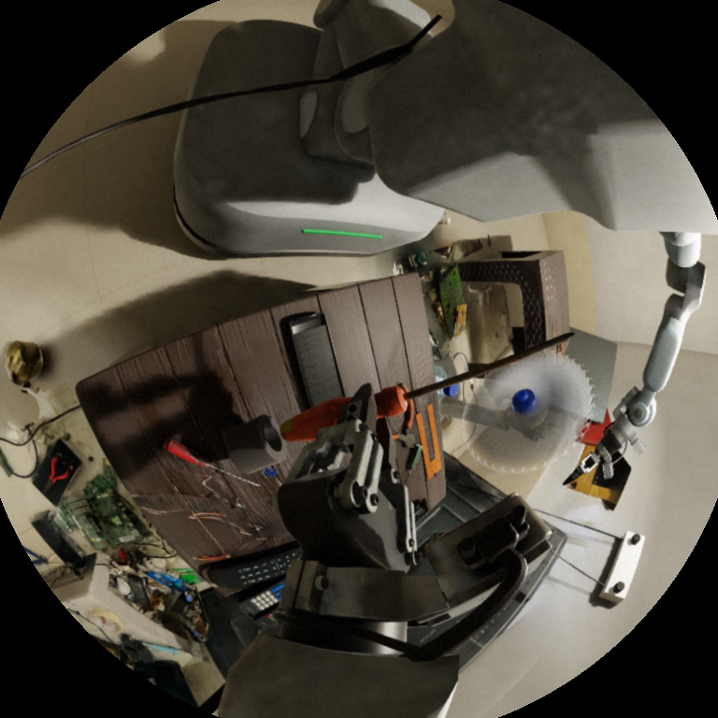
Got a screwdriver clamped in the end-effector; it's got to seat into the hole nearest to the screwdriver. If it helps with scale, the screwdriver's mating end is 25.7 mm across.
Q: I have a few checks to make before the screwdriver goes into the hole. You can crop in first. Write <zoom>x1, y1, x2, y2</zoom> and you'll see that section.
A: <zoom>240, 370, 350, 480</zoom>
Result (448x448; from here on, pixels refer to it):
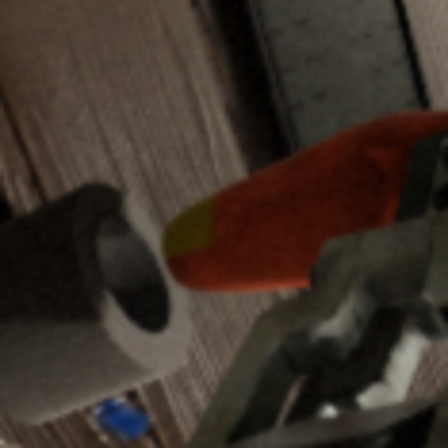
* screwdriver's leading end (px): (176, 256)
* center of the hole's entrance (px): (135, 275)
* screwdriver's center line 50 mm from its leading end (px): (377, 200)
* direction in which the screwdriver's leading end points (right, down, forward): [-0.90, 0.34, 0.27]
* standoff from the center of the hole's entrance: 12.1 mm
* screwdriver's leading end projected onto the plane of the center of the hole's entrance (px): (131, 276)
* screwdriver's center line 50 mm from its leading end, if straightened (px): (381, 163)

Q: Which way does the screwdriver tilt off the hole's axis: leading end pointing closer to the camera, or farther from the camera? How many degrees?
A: farther, 12 deg

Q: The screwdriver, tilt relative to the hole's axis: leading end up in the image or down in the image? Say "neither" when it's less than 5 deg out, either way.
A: up
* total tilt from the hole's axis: 14 deg
